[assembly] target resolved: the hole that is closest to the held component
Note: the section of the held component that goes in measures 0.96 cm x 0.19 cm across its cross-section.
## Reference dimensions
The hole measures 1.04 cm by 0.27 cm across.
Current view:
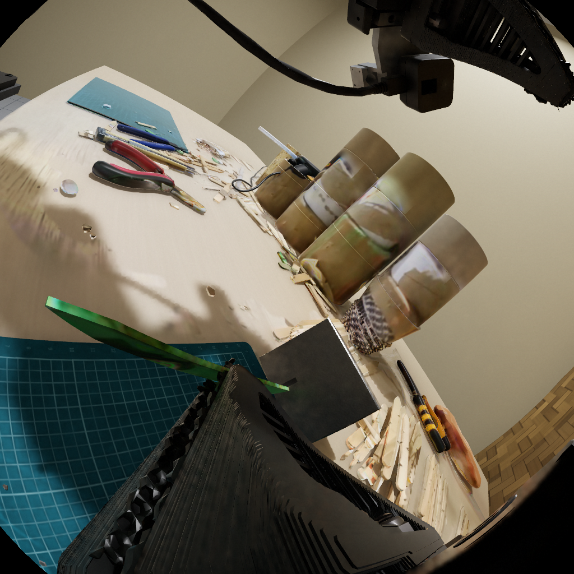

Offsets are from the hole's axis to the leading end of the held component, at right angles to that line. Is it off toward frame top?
No
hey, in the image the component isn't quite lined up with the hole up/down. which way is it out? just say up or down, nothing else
down
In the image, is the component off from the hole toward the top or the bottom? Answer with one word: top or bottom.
bottom
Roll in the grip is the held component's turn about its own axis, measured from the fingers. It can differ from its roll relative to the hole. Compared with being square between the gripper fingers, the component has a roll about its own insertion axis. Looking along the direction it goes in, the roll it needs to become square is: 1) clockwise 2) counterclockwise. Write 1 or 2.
2
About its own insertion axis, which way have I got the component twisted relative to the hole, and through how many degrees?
Clockwise, through 15 degrees.
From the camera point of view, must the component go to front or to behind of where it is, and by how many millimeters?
To front, 1.4 mm
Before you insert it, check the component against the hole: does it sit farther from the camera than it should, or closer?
Farther
